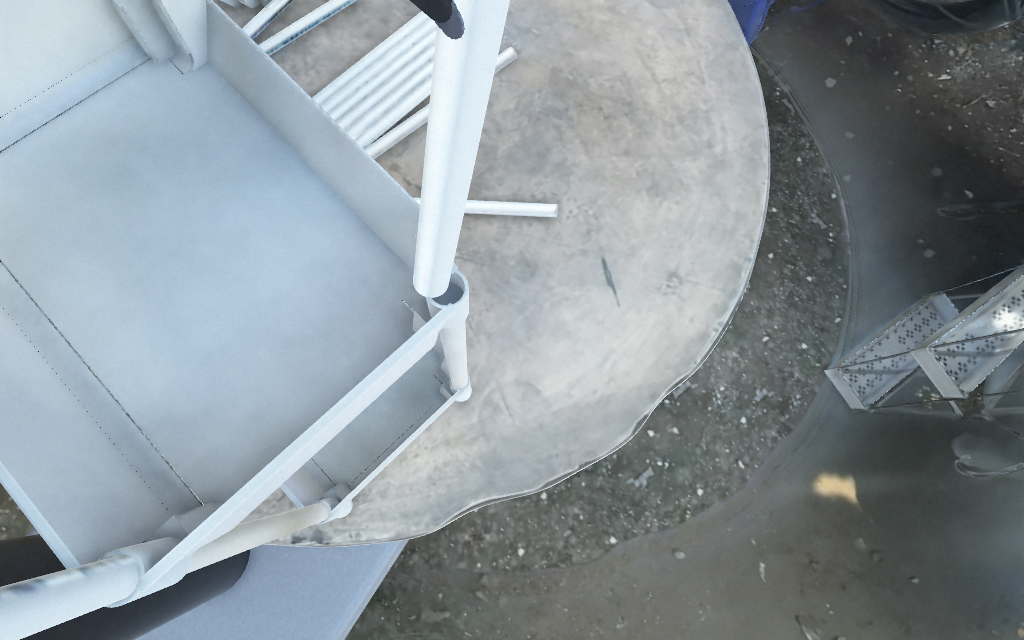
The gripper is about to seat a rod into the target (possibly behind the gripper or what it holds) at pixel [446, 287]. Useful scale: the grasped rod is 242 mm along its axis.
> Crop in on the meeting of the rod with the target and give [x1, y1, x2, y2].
[350, 190, 490, 330]
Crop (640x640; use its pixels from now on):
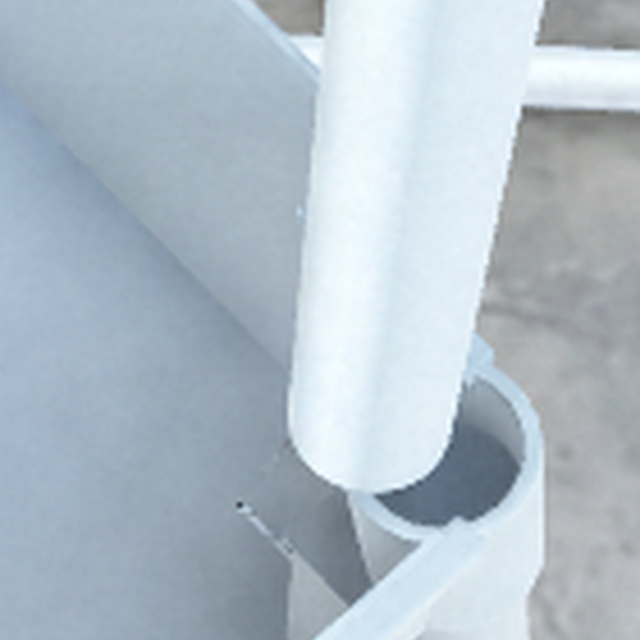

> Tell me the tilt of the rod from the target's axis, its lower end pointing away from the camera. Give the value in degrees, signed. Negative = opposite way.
-9.0

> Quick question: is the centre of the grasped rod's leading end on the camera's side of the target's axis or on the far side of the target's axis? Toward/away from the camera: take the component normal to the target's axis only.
far side

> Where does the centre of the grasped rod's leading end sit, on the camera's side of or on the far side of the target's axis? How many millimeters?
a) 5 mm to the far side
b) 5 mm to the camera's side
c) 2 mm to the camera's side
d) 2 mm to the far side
d

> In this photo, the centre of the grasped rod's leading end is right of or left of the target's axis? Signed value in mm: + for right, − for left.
-6

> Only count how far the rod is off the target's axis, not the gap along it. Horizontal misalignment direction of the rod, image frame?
left

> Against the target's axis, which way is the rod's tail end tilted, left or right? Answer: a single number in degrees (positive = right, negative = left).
10.1

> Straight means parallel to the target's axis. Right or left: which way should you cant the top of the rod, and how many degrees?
Left, 10.1 degrees
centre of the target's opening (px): (440, 446)
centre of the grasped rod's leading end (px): (369, 422)
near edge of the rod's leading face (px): (384, 493)
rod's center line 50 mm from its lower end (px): (424, 67)
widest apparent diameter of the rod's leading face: 164 px
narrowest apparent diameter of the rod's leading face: 139 px
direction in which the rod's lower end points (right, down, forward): [-0.21, 0.43, 0.88]
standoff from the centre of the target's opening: 4 mm
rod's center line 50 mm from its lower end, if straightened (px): (314, 178)
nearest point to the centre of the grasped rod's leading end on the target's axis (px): (438, 432)
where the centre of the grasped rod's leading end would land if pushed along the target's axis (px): (372, 437)
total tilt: 13.5°
